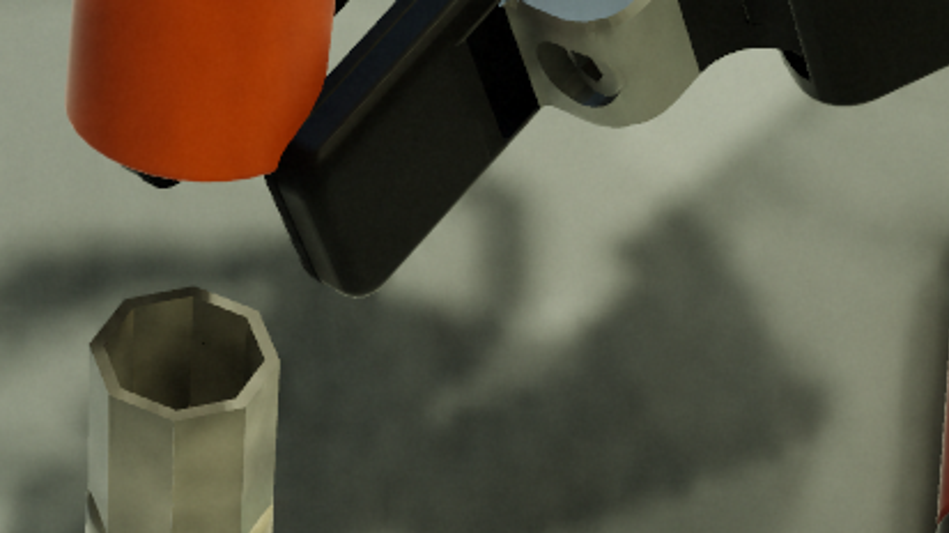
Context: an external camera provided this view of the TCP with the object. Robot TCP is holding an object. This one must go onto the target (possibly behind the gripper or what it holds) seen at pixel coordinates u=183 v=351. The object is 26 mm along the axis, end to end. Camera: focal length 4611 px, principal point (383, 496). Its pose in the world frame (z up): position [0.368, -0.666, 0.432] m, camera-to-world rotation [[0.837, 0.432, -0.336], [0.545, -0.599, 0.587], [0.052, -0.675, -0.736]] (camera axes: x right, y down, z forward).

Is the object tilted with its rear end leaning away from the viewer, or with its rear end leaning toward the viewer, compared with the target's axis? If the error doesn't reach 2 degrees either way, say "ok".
away

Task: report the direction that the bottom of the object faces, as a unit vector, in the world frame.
[0.07, -0.21, -0.98]

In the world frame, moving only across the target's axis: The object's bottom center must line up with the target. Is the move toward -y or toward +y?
+y

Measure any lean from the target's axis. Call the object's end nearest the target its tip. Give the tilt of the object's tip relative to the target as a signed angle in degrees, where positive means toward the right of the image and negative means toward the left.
-3°

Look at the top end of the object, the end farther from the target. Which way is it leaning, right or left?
Right

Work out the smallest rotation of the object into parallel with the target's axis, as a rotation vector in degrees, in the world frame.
[12, 4, 0]

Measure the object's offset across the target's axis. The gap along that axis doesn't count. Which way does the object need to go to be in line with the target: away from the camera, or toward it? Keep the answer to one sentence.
It needs to go away from the camera.
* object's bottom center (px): (192, 118)
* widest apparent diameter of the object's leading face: 257 px
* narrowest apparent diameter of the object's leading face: 132 px
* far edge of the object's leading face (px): (192, 53)
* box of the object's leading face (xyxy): [64, 53, 319, 187]
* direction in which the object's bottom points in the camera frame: [-0.11, 0.81, 0.58]
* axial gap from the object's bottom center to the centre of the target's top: 36 mm
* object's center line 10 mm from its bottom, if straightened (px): (194, 39)
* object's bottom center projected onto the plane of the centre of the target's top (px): (184, 385)
